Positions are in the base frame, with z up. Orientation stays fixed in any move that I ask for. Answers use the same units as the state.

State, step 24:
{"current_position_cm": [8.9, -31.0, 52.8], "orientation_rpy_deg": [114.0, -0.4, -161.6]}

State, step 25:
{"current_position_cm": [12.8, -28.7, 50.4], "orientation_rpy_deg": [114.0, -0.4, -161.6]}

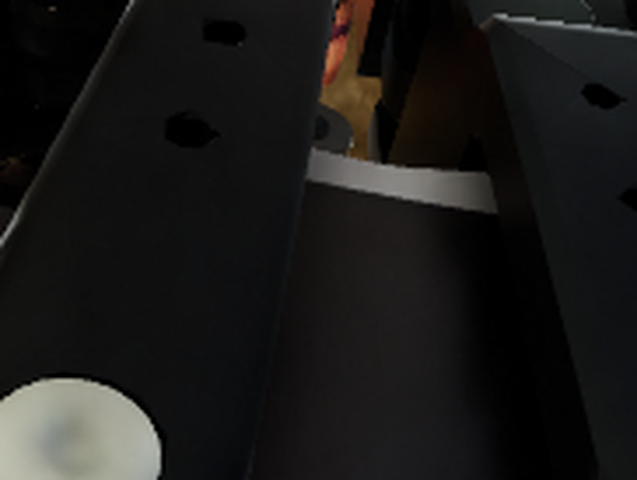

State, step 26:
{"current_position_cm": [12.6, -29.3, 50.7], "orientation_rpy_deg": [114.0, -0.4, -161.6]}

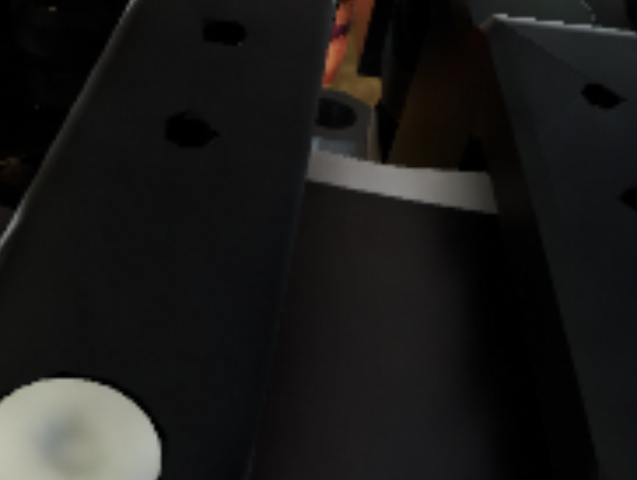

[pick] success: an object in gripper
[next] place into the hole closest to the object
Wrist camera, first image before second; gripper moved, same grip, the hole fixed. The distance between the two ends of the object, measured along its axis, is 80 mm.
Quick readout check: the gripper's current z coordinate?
50.7 cm
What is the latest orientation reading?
[114.0, -0.4, -161.6]
